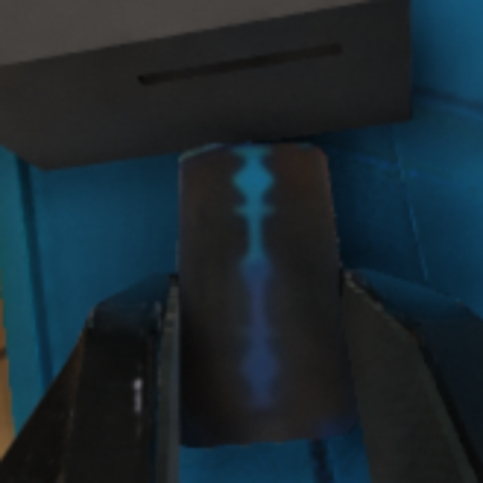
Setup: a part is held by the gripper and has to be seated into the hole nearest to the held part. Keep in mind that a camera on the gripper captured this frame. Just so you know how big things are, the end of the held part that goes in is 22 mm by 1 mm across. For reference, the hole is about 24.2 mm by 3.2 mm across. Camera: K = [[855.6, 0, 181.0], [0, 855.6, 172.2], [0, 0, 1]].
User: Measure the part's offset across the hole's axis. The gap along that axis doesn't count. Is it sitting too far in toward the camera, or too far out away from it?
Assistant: Too far out away from it

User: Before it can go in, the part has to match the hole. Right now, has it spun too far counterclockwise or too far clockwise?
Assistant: clockwise

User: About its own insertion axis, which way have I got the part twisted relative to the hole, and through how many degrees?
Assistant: Clockwise, through 14 degrees.

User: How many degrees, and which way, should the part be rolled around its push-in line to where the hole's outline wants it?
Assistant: 14° counterclockwise.

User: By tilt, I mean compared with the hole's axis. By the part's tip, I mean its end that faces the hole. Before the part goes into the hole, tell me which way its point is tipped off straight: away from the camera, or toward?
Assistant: Away

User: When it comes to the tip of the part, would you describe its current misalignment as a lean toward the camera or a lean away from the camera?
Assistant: Away

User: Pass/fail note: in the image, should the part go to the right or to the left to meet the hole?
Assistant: To the left

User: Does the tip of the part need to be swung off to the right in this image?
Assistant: No.

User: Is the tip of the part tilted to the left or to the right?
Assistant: The tip is tilted to the right.

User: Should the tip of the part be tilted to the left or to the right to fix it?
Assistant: The tip should be tilted to the left.
